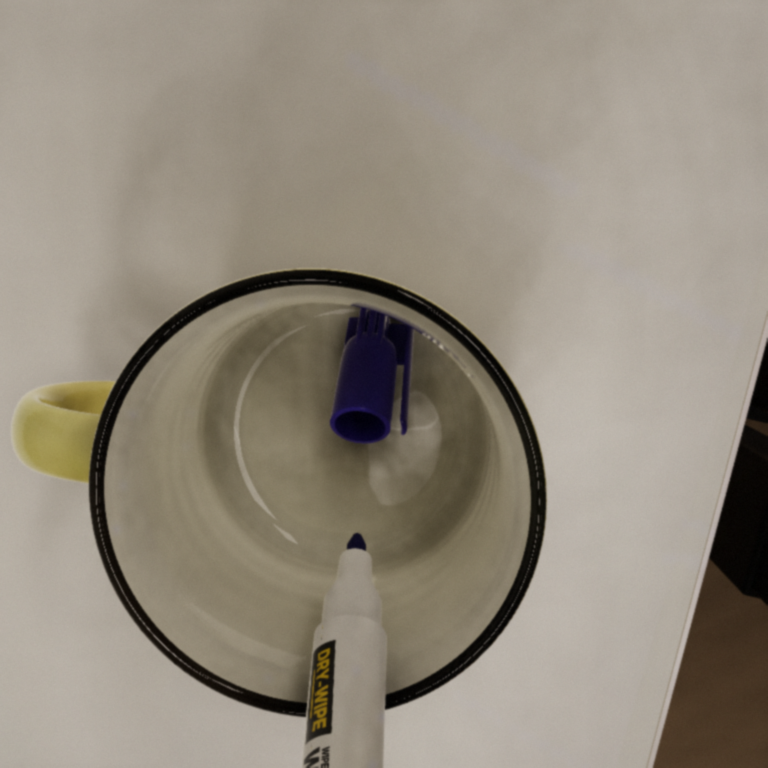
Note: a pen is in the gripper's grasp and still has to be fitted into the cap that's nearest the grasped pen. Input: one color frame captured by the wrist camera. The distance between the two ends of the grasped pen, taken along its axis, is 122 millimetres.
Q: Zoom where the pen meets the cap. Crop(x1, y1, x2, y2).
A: crop(200, 330, 540, 670)
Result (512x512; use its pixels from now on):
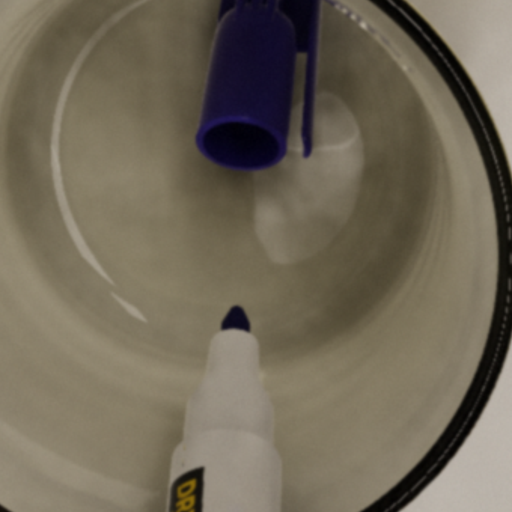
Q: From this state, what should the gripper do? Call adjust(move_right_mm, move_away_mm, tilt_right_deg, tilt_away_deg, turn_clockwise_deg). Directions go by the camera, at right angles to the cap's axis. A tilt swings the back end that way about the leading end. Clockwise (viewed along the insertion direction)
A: adjust(-2.9, 3.4, -3, 14, 0)
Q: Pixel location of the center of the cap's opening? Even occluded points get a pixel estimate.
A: (241, 145)
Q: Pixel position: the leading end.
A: (236, 307)
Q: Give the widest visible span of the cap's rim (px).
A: 77 px
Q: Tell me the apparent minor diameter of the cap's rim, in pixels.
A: 45 px
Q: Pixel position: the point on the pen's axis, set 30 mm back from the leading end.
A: (226, 472)
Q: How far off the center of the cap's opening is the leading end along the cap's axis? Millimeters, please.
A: 32.9 mm
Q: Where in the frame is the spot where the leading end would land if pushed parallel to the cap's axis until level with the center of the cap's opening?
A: (259, 136)
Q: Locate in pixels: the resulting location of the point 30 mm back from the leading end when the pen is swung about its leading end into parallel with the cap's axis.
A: (212, 497)
